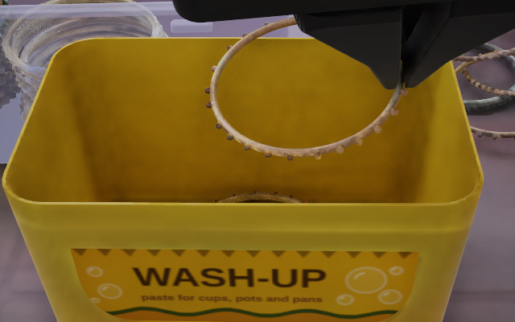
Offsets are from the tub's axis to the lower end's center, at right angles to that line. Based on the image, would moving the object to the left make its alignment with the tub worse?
No

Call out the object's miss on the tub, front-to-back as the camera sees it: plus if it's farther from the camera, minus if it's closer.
+2 mm

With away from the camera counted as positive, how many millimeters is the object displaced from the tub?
2 mm

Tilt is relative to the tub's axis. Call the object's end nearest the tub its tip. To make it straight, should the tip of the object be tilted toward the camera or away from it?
The tip should be tilted 11° toward the camera.

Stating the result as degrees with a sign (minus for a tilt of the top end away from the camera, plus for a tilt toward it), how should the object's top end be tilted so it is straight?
-11°

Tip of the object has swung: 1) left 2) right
2
